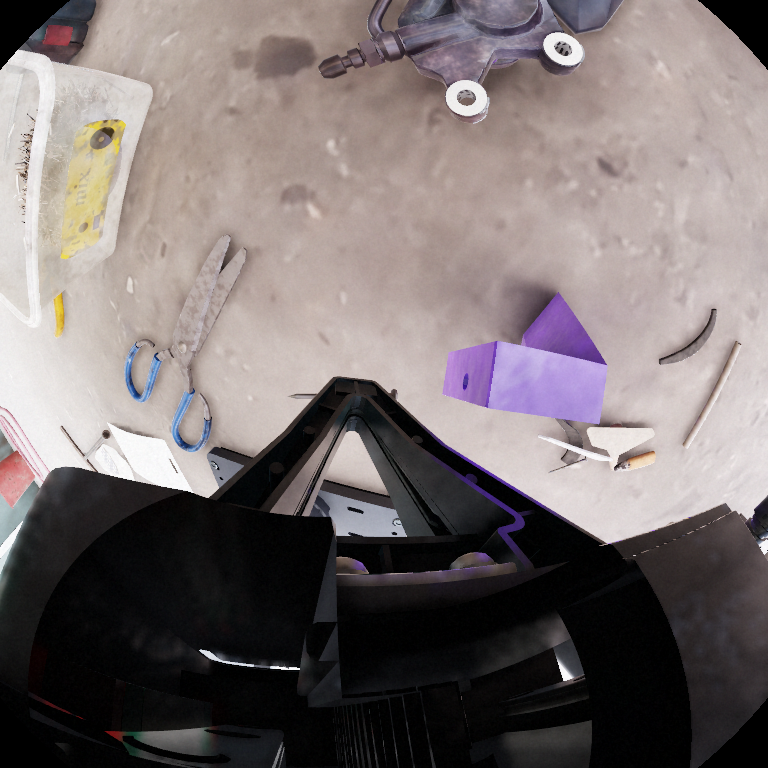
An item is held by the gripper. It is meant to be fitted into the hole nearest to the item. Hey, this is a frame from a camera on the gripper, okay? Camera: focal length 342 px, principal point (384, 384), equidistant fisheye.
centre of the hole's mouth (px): (465, 381)
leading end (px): (395, 395)
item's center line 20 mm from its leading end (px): (333, 396)
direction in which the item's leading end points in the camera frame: [0.92, 0.00, 0.39]
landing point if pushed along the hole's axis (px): (461, 405)
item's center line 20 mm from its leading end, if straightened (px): (332, 385)
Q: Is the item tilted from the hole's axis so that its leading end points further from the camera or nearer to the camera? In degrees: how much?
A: 21 deg further
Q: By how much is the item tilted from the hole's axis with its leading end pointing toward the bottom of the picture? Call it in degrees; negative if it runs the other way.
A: -8
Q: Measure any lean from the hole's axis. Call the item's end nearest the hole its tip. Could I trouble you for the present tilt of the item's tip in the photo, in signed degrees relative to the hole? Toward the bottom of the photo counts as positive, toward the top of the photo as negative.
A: -8°
